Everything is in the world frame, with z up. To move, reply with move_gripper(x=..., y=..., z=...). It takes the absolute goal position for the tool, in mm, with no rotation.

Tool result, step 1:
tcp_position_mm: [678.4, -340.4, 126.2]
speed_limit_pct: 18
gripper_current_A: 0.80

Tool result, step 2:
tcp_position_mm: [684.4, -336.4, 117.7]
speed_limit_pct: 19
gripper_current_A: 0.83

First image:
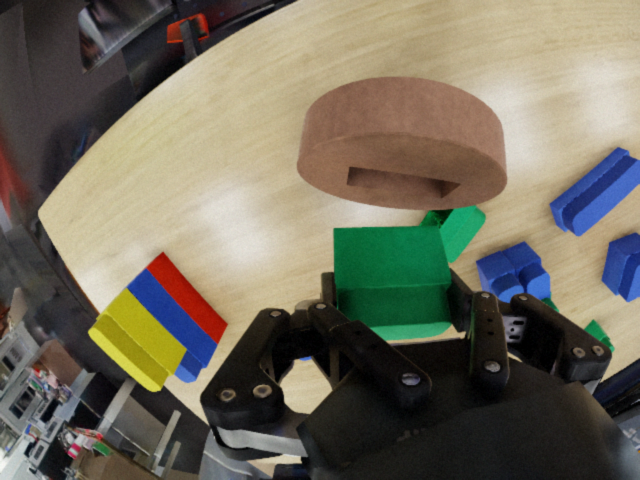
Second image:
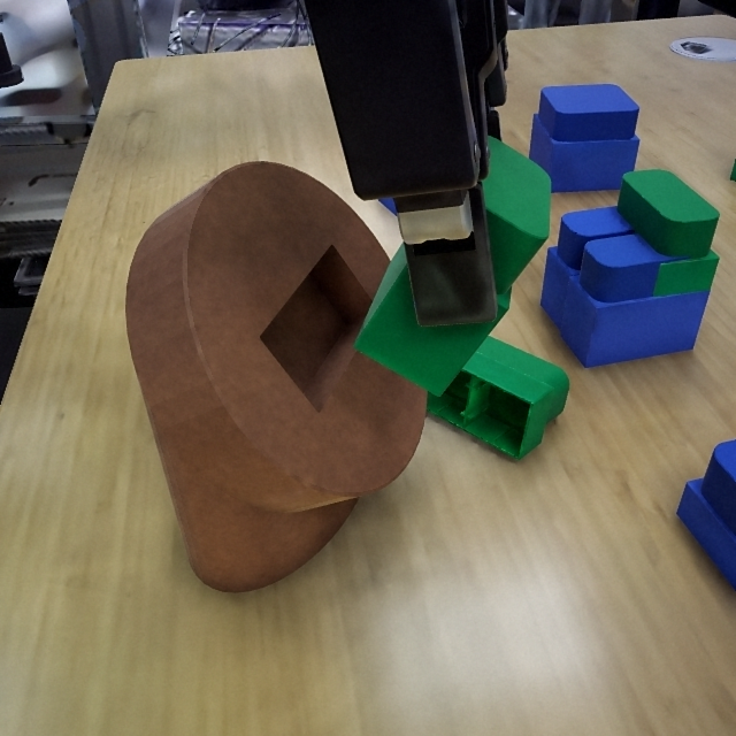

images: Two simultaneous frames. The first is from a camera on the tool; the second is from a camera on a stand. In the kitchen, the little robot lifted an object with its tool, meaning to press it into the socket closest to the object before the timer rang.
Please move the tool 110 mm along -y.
move_gripper(x=684.4, y=-446.4, z=117.7)

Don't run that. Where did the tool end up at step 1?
[678.4, -340.4, 126.2]

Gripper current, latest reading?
0.83 A
